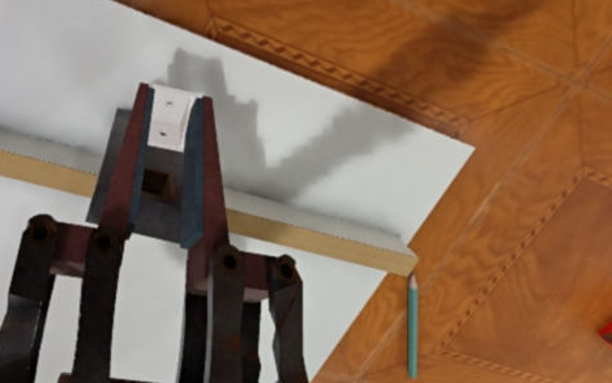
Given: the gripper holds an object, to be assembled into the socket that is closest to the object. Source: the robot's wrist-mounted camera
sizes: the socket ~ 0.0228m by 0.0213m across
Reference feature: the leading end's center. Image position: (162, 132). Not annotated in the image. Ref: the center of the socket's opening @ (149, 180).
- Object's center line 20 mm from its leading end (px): (172, 105)
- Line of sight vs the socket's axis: 58.6°
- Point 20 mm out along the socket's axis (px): (161, 147)
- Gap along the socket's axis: 2.84 cm
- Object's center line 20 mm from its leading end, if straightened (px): (175, 96)
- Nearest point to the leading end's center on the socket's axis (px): (166, 133)
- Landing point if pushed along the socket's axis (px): (146, 179)

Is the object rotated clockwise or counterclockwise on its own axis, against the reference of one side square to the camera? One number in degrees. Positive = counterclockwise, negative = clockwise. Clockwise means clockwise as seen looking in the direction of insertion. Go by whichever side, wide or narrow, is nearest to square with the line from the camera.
11.7

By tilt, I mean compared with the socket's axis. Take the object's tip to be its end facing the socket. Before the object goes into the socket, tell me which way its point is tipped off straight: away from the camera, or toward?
Away

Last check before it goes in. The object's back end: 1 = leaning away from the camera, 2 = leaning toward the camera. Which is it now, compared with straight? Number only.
2
